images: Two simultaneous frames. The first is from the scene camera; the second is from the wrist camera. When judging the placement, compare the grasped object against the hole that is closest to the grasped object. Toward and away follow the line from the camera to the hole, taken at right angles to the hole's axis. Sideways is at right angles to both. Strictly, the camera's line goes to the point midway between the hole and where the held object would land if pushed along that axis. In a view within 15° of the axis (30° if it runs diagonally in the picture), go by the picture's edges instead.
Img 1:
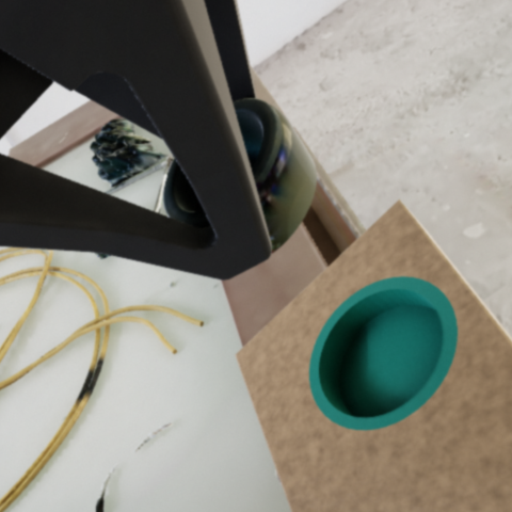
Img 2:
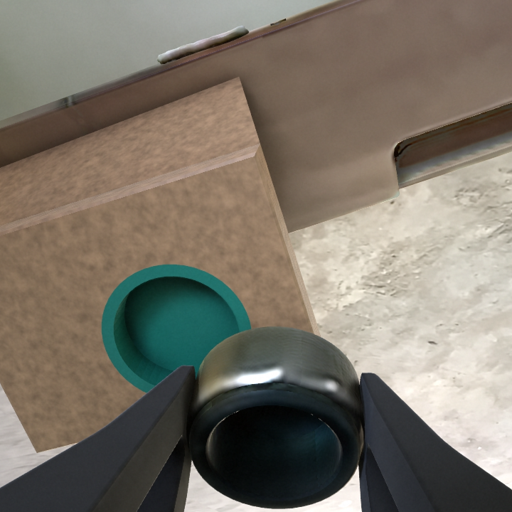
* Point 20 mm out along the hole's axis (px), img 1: (334, 325)
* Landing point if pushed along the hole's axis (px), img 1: (338, 276)
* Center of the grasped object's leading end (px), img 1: (255, 209)
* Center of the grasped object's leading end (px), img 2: (277, 389)

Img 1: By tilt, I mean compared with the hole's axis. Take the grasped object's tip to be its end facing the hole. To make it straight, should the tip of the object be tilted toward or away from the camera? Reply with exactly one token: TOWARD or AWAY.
TOWARD

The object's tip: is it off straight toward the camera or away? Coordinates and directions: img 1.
Away, by 6°.
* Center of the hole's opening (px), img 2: (176, 335)
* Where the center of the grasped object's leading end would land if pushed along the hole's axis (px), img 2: (281, 314)
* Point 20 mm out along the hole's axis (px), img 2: (160, 371)

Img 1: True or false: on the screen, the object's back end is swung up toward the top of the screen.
True
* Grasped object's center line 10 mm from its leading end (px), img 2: (275, 424)
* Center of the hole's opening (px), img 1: (374, 353)

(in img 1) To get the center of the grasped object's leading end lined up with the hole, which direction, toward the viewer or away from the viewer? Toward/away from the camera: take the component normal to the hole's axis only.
Toward
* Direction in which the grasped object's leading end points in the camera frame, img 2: [0.06, -0.49, 0.87]

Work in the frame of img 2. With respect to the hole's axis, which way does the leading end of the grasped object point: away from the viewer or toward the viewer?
Toward

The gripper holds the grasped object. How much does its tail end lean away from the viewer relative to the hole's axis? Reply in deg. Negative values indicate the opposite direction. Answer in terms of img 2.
10
